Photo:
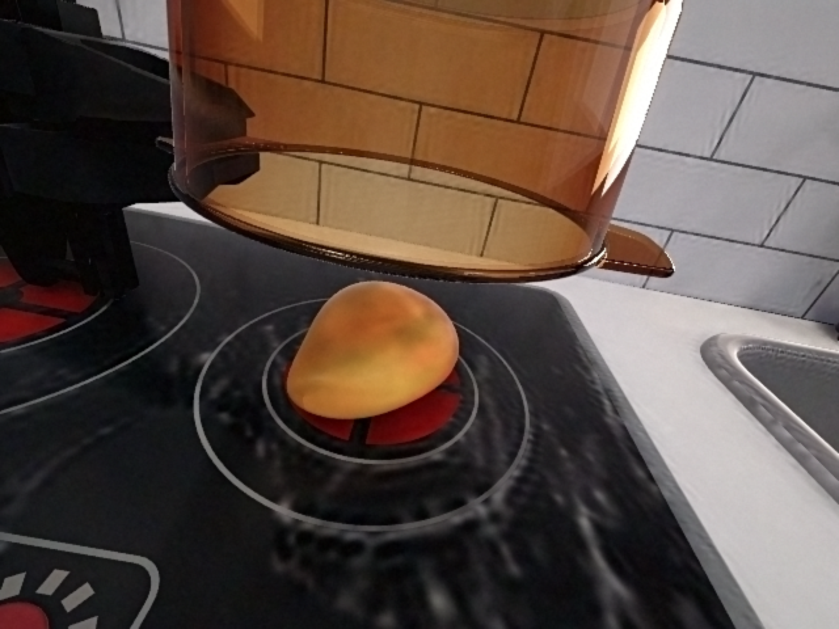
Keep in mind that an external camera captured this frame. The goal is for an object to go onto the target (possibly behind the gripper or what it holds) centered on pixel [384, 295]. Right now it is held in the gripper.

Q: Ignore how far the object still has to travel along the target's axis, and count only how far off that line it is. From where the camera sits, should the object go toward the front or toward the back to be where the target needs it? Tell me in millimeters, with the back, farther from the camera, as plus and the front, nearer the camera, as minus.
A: +2 mm
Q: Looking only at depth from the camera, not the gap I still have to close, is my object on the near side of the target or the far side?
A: It's on the near side.
